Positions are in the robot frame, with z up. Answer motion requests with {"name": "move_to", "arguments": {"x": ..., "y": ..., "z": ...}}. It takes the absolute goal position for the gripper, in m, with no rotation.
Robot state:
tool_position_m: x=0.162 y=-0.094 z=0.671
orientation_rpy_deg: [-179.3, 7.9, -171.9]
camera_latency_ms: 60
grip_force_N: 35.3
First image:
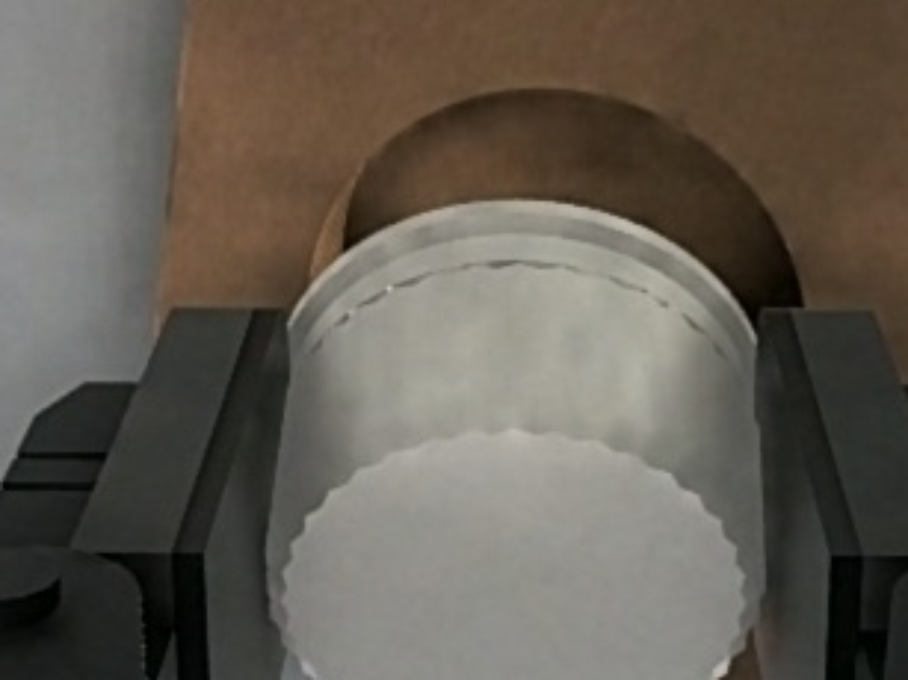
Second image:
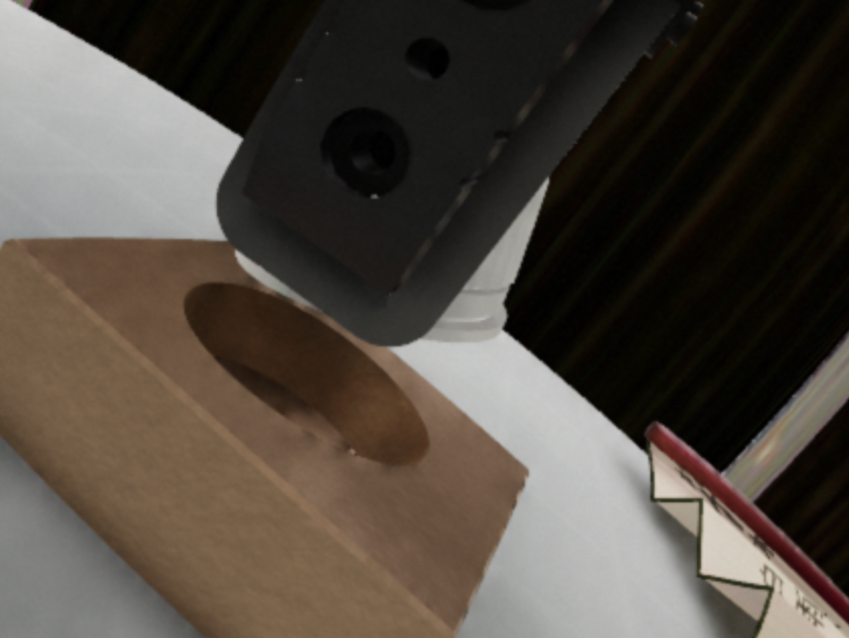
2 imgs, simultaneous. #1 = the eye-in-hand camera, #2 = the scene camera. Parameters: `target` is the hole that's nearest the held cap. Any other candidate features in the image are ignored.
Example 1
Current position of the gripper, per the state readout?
x=0.162 y=-0.094 z=0.671
